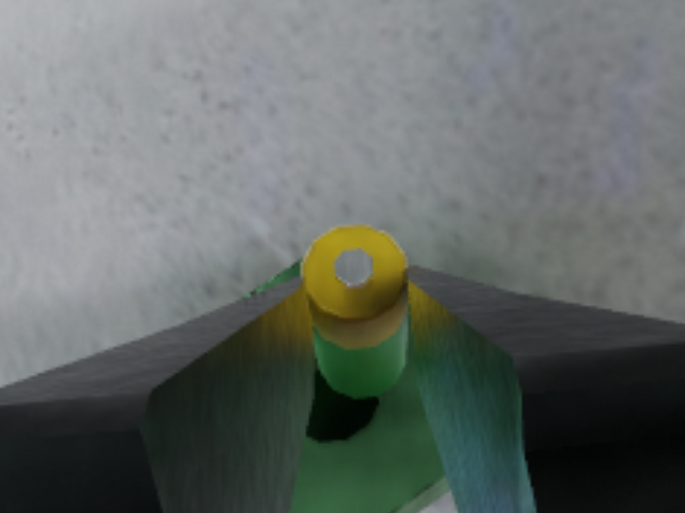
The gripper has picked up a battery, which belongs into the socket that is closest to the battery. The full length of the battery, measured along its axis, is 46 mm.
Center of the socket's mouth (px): [329, 392]
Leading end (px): [361, 358]
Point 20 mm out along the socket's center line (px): [323, 362]
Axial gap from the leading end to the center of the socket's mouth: 2 mm
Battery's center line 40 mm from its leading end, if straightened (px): [356, 283]
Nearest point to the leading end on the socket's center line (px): [328, 389]
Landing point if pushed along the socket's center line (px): [362, 361]

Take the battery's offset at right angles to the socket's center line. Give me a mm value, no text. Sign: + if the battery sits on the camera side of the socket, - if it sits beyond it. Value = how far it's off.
-5

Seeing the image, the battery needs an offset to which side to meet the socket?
The left
